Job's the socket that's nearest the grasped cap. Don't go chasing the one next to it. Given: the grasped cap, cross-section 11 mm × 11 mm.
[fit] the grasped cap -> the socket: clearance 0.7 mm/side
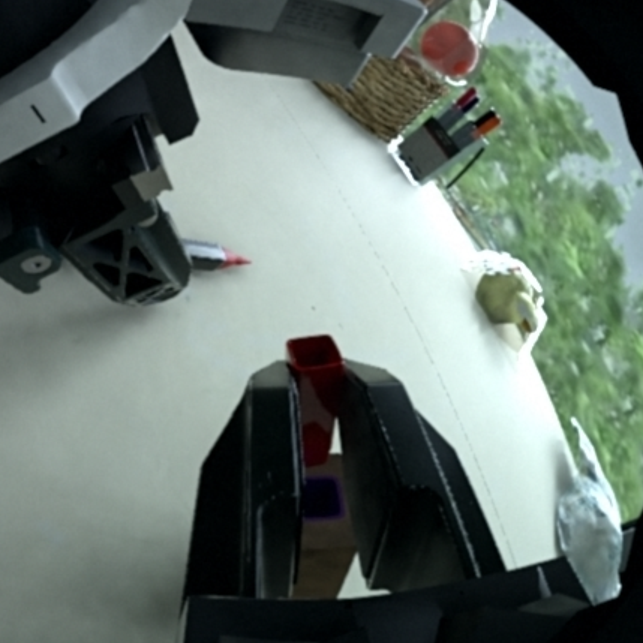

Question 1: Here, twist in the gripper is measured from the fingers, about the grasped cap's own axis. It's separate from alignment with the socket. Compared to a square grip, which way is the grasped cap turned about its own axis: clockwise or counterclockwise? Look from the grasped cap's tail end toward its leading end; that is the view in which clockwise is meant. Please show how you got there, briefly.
Across its leading end, its midline runs from (287, 456) to (324, 450)
Square in the fingers, that would run from (287, 454) to (325, 452)
So it's rolled about 9° counterclockwise
Answer: Counterclockwise
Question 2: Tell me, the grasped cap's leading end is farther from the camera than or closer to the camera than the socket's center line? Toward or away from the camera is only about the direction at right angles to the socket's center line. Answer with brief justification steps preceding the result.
Leading end at (306, 453), socket at (315, 497)
Gap along the axis ≈ 6.7 mm
Pushed straight in, it lands at (303, 469)
Its miss has a component of 26.2 px farther from the camera
Scale that way ≈ 2.93 px/mm
Offset = 26.2 / 2.93 = 8.9 mm
Answer: Farther
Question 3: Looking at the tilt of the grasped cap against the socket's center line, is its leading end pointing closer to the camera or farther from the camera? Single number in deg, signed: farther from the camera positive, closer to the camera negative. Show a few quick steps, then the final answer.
Leading end at (306, 453)
30 mm back along its center line: (313, 368)
If it were straight, that would be at (318, 363)
The difference has a component of 5.9 px closer to the camera
At about 2.79 px/mm, that's 5.9 / 2.79 = 2.1 mm
Its tail end leans asin(2.1 / 30) = 4° that way, so its leading end points farther from the camera
Answer: 4
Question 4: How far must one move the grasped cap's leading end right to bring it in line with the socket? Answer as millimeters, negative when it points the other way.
4.4
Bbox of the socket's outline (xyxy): [289, 478, 342, 518]
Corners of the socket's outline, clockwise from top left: (289, 479), (335, 478), (342, 515), (293, 518)
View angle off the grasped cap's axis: 38°
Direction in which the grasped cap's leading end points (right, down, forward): [0.06, 0.80, 0.60]
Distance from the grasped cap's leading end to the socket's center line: 10.0 mm
